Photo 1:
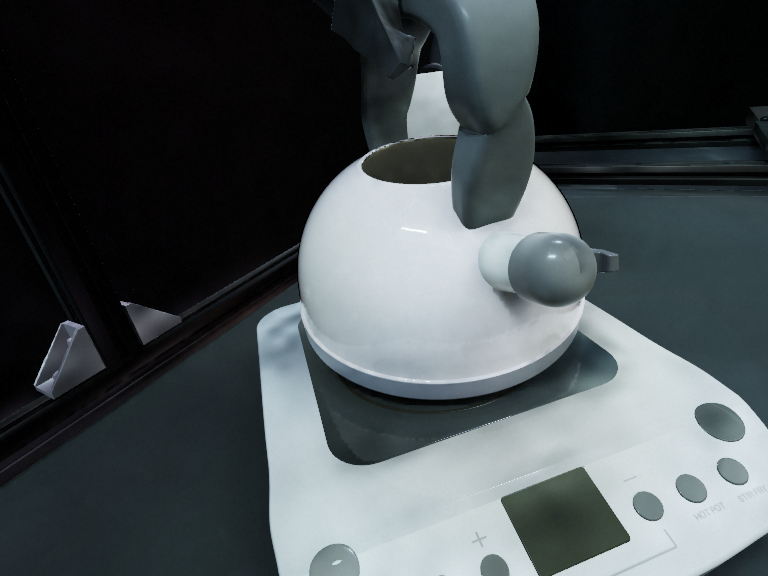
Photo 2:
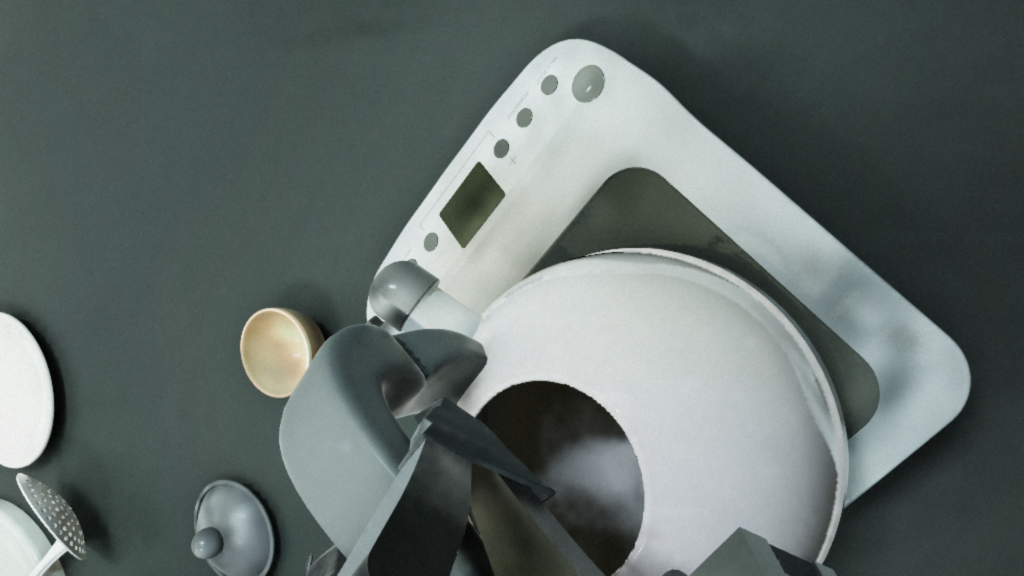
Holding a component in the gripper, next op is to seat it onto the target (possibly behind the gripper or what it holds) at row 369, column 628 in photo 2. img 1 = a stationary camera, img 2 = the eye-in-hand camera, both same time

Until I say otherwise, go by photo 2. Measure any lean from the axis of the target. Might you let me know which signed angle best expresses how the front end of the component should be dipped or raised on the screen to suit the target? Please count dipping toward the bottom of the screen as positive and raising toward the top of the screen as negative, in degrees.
-6°

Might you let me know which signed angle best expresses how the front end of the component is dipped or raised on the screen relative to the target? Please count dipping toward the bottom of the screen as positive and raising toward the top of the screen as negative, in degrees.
+6°

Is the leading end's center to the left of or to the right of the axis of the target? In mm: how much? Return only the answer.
9 mm right

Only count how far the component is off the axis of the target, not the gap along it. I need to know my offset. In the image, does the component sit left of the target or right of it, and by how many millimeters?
Right of it, 9 mm

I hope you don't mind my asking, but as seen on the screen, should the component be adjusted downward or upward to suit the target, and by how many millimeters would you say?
Upward, 20 mm

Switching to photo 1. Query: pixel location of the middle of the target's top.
(437, 345)

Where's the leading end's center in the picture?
(436, 297)

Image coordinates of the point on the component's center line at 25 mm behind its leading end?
(434, 251)

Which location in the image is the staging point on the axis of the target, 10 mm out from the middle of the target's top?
(435, 326)

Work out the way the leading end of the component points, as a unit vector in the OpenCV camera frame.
[0.11, 0.82, 0.57]

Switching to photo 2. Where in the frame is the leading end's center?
(642, 438)

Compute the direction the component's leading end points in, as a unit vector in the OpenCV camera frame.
[0.52, 0.00, 0.86]

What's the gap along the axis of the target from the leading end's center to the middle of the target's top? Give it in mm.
12 mm

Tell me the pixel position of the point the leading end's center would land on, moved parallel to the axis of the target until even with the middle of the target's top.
(652, 429)

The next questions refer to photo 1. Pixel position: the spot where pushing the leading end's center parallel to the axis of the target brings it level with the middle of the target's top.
(438, 318)
